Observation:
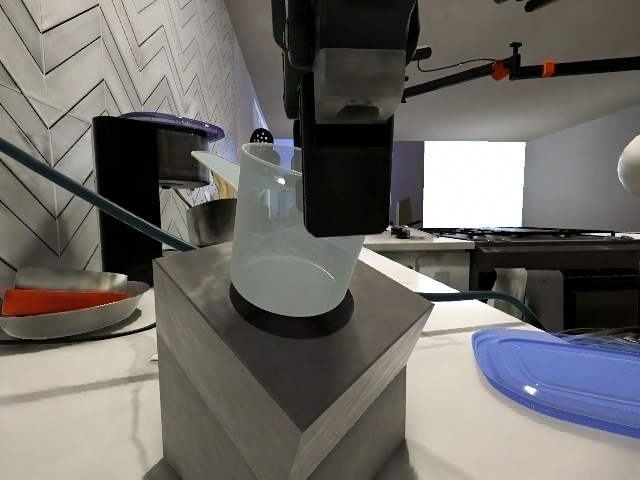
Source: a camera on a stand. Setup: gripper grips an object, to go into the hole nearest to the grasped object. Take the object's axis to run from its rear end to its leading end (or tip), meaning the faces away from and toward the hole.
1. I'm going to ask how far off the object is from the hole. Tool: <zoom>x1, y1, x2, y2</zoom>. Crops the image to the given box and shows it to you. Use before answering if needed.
<zoom>170, 140, 400, 370</zoom>
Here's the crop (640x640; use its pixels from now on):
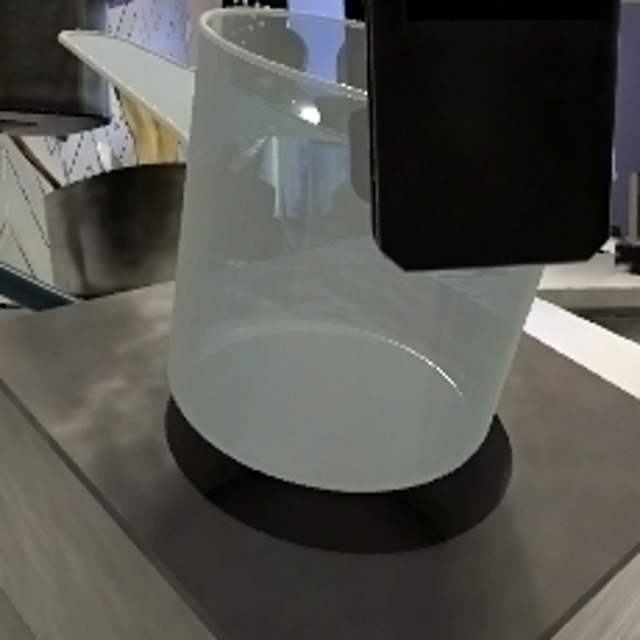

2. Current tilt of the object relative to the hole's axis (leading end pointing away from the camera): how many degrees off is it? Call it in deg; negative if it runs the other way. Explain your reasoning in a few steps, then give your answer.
If it were straight, the object would be seen about 55° from end-on
It's seen about 57° from end-on
Its rear end leans 57 - 55 = 2° away from the camera, so its leading end points toward the camera
So: -2

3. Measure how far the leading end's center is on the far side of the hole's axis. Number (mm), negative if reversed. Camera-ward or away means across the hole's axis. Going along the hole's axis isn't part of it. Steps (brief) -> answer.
Leading end at (331, 392), hole at (345, 422)
Gap along the axis ≈ 1.4 mm
Pushed straight in, it lands at (329, 400)
Its miss has a component of 18.4 px away from the camera
Scale that way ≈ 4.24 px/mm
Offset = 18.4 / 4.24 = 4.3 mm
So: 4.3

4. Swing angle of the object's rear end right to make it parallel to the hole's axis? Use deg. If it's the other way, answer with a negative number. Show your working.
Leading end at (331, 392)
20 mm back along its center line: (359, 267)
If it were straight, that would be at (355, 268)
The difference has a component of 3.4 px right
At about 7.61 px/mm, that's 3.4 / 7.61 = 0.4 mm
Its rear end leans asin(0.4 / 20) = 1° that way, so its leading end points left
So: -1

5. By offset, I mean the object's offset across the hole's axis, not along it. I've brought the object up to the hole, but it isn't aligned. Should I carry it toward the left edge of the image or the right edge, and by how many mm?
The right edge, 2.7 mm
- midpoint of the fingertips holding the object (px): (450, 239)
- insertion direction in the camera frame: [-0.20, 0.88, 0.43]
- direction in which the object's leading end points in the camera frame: [-0.23, 0.89, 0.40]
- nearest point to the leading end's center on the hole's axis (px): (346, 414)
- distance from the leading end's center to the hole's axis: 5.1 mm
